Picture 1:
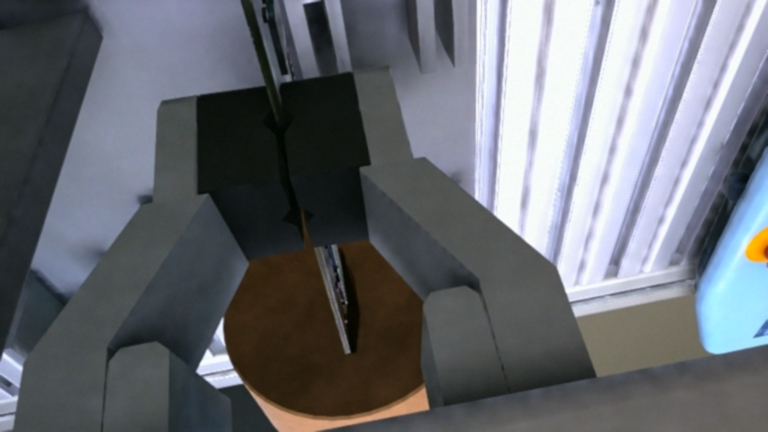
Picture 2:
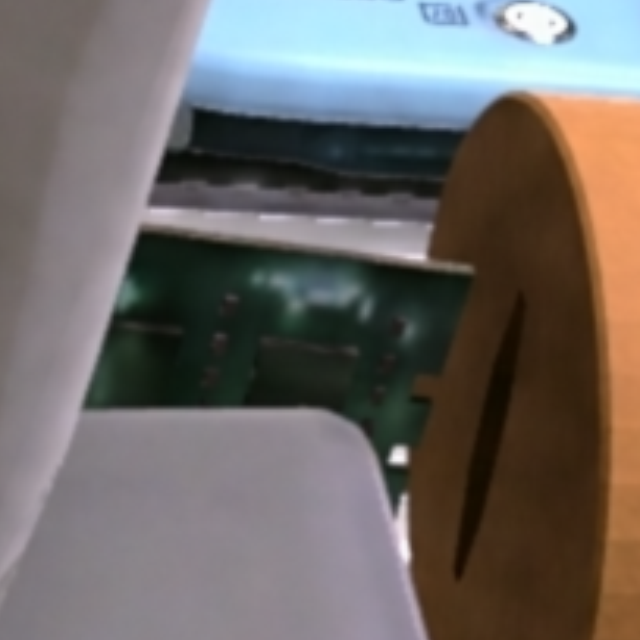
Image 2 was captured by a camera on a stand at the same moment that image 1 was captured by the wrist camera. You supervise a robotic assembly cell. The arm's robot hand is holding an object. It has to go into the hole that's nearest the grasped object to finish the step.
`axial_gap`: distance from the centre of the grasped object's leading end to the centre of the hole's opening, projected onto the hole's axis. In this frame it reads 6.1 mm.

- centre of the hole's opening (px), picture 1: [344, 296]
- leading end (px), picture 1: [340, 297]
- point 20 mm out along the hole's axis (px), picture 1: [329, 249]
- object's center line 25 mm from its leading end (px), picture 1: [324, 240]
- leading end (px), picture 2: [430, 405]
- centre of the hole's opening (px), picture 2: [487, 441]
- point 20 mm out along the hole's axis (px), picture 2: [266, 437]
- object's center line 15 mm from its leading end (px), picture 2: [262, 386]
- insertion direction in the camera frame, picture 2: [0.96, 0.06, 0.28]
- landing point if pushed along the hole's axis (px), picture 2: [497, 406]
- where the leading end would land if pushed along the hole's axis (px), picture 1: [344, 311]

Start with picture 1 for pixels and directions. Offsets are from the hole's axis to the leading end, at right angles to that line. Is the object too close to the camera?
Yes.

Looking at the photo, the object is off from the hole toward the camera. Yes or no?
Yes

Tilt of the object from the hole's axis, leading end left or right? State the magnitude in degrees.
left, 1.2 deg

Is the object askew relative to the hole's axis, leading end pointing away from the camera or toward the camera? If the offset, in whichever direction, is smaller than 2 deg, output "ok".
away

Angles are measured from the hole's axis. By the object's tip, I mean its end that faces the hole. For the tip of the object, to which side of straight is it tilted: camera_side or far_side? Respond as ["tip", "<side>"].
["tip", "far_side"]

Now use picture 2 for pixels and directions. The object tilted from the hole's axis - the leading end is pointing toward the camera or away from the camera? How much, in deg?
away, 1.3 deg
